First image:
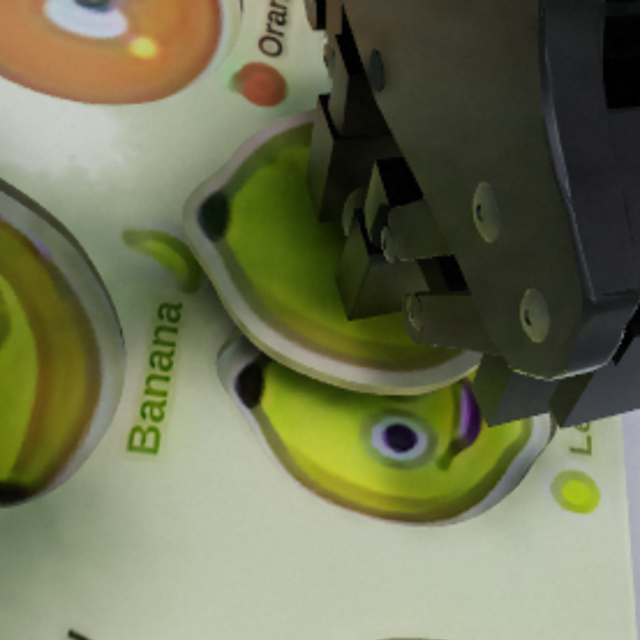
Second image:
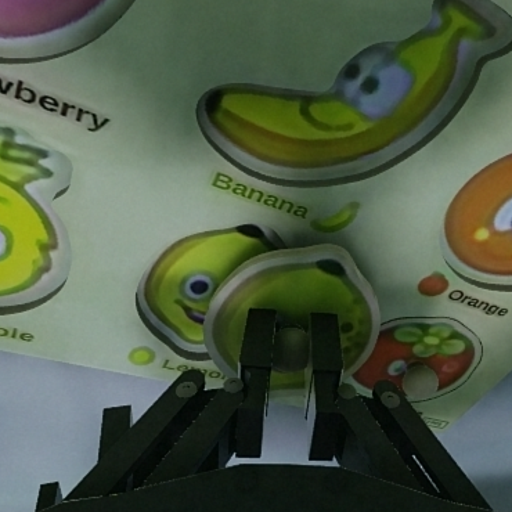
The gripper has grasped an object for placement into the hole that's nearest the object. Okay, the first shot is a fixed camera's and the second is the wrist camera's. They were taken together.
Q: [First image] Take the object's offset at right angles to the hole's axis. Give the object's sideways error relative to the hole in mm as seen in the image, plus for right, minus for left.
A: -13.2 mm
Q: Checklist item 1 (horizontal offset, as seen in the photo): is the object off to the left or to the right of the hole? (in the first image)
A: Left
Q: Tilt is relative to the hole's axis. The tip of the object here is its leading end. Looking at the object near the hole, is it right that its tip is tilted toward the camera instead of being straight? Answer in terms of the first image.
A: No
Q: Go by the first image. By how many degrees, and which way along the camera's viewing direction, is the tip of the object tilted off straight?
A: 9° away from the camera
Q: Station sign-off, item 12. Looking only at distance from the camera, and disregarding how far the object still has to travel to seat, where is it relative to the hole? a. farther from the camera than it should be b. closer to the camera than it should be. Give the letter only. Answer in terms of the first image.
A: a
